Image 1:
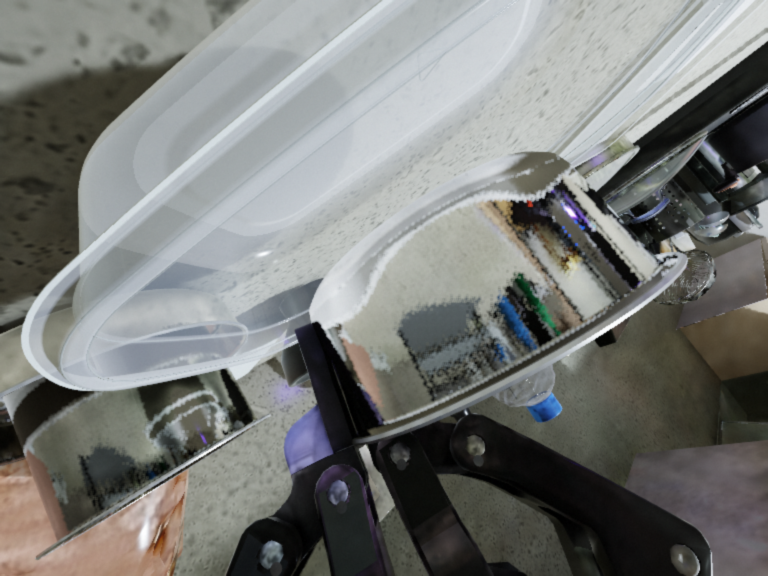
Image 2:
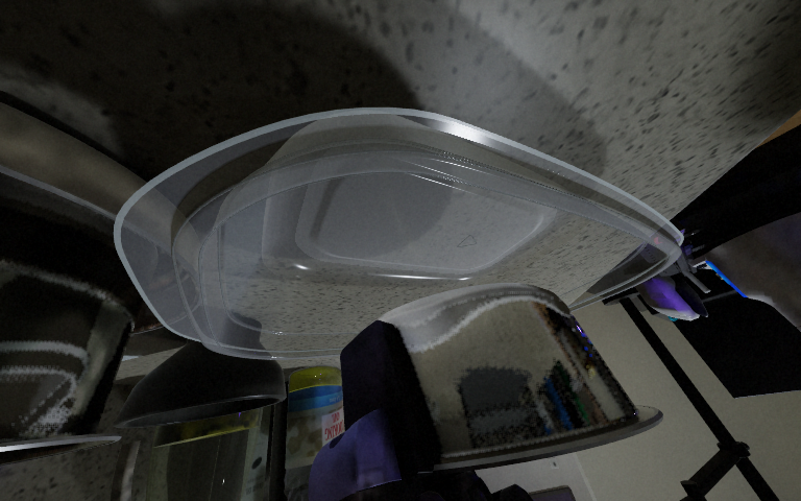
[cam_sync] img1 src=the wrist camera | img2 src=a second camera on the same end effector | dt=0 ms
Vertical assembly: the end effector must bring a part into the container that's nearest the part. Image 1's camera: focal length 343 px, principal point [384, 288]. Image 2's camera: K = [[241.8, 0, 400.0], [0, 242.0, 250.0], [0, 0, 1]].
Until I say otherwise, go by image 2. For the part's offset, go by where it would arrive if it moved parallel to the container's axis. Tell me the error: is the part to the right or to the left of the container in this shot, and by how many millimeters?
To the left, 9 millimeters
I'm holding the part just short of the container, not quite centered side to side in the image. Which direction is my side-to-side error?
Leftward.
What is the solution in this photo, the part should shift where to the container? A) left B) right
B
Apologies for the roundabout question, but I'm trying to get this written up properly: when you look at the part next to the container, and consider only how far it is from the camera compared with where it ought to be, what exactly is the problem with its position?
It's too close to the camera
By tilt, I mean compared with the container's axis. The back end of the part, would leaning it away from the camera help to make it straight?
Yes
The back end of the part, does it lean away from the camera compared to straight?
No
